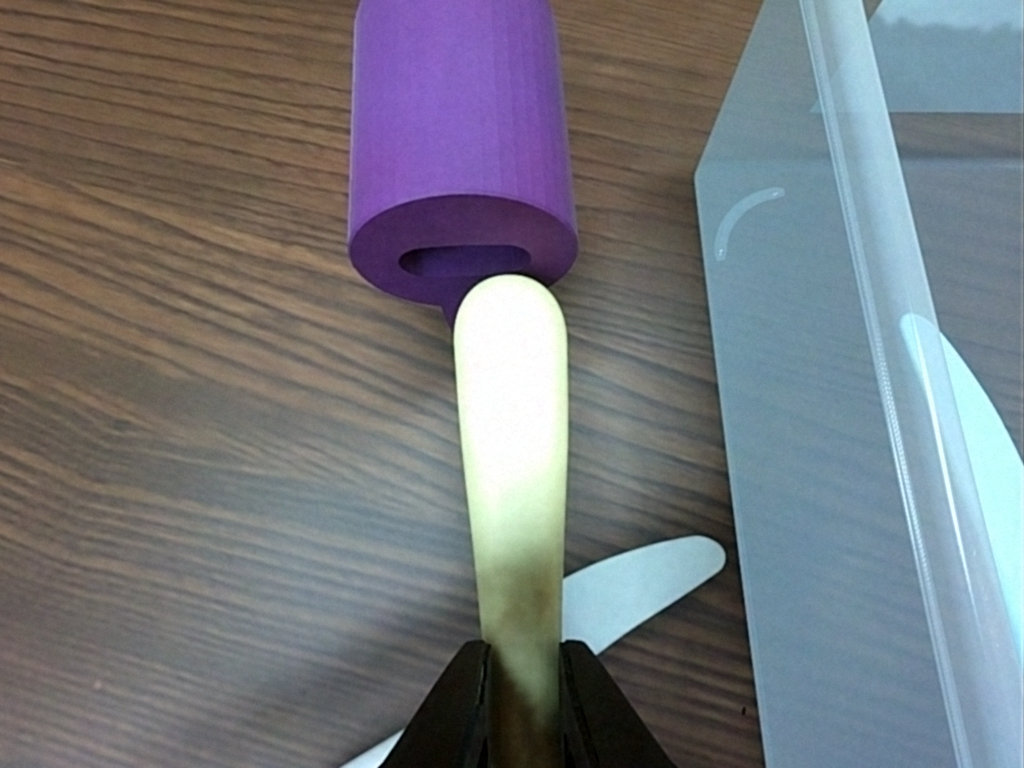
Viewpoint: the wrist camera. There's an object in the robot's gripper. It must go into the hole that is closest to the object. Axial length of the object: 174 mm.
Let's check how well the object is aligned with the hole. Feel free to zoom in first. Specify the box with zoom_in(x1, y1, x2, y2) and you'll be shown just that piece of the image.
zoom_in(230, 130, 860, 760)
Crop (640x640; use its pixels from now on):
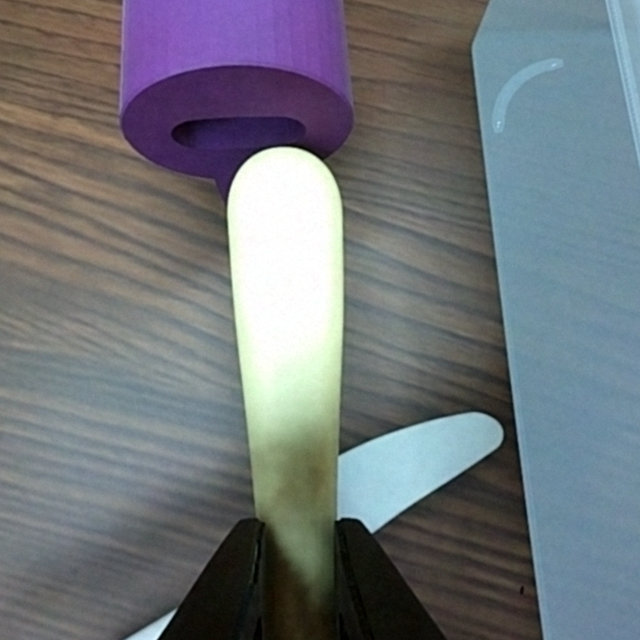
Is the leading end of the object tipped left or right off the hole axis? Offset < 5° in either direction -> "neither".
neither
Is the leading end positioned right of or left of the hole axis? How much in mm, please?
8 mm right
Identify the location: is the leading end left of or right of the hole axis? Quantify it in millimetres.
8 mm right
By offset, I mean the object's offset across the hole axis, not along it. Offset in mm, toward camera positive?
-3 mm
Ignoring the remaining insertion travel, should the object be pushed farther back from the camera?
No.
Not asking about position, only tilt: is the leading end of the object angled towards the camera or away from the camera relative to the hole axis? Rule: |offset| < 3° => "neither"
neither
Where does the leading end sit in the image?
(281, 149)
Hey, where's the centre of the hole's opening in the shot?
(239, 133)
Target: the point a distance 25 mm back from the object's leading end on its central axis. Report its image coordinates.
(287, 267)
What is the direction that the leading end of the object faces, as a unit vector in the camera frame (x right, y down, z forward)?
[-0.05, -0.96, 0.29]
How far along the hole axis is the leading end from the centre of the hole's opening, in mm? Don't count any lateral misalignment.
2 mm
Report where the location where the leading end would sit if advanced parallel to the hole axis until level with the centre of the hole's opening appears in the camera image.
(281, 138)
